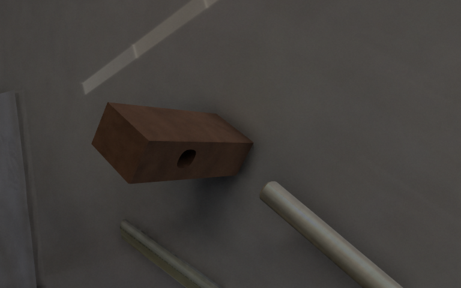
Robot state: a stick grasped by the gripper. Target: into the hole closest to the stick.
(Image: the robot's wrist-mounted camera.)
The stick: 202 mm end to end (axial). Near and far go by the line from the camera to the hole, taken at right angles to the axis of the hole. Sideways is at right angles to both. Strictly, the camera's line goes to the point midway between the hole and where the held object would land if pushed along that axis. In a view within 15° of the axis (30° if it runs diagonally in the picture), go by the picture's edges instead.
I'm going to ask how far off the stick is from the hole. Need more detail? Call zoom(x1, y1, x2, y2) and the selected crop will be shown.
zoom(130, 70, 320, 260)
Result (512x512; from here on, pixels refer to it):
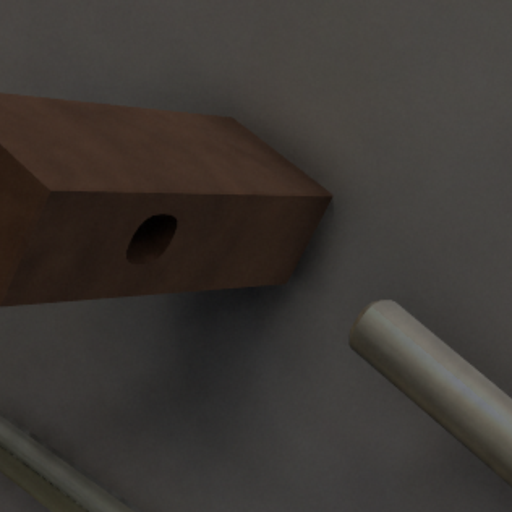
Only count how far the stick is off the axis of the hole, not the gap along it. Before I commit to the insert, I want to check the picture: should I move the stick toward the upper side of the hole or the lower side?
Move it toward the lower side in the picture.
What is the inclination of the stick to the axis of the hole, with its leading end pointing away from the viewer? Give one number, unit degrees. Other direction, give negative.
1
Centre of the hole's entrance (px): (152, 239)
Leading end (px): (367, 320)
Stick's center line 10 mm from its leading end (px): (434, 375)
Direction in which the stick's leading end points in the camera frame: [-0.66, -0.53, 0.53]
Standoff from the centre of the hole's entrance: 29 mm
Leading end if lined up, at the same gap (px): (313, 385)
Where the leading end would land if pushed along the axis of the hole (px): (200, 181)
